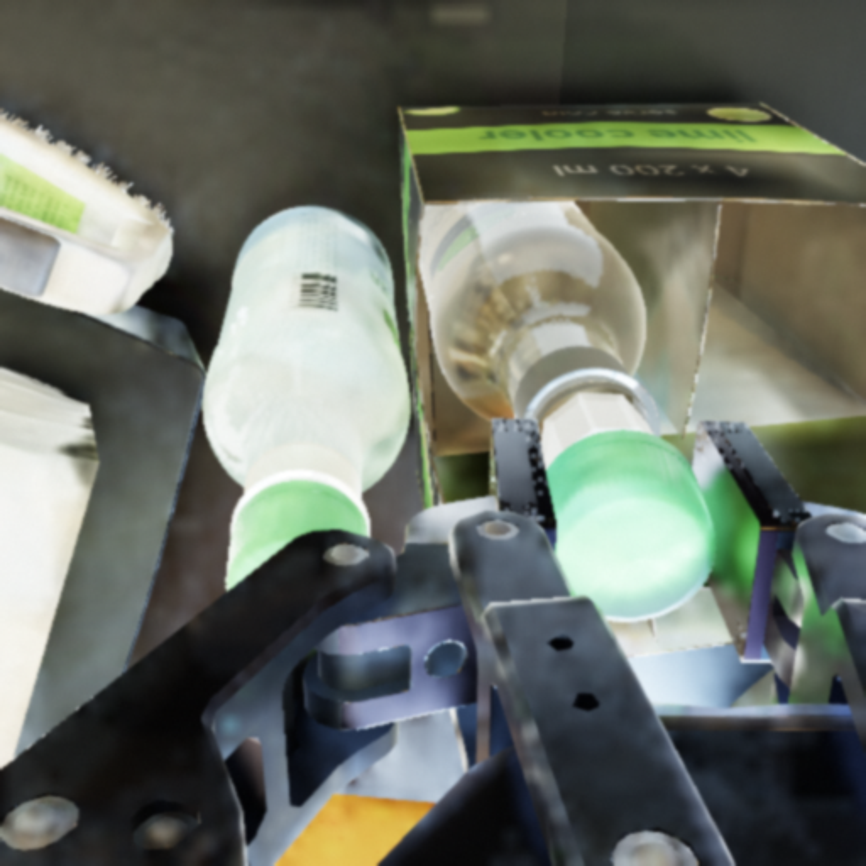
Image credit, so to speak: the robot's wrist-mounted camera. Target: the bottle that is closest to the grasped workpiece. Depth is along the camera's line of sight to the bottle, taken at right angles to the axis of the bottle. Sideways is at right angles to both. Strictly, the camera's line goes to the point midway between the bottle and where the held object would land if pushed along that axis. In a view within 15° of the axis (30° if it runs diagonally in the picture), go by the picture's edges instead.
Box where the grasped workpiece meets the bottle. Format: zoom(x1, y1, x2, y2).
zoom(430, 320, 720, 610)
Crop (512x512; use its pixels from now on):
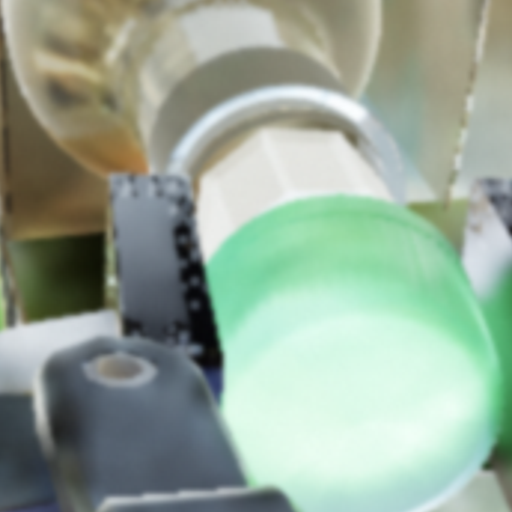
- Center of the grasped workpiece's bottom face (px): (329, 313)
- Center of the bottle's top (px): (316, 278)
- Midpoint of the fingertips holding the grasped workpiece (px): (323, 275)
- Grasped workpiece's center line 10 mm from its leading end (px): (344, 376)
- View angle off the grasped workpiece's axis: 34.0°
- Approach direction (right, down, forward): [-0.08, -0.46, 0.88]
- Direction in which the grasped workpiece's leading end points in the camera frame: [0.02, -0.49, 0.87]
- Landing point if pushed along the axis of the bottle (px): (304, 260)
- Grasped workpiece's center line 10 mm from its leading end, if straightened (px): (356, 373)
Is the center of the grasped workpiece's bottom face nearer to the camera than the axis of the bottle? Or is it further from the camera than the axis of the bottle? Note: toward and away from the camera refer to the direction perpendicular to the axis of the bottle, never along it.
Nearer
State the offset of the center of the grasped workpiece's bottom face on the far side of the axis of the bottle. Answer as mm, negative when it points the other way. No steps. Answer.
-2.4
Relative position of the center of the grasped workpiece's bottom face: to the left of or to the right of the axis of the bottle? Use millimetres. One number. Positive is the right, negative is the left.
-0.3
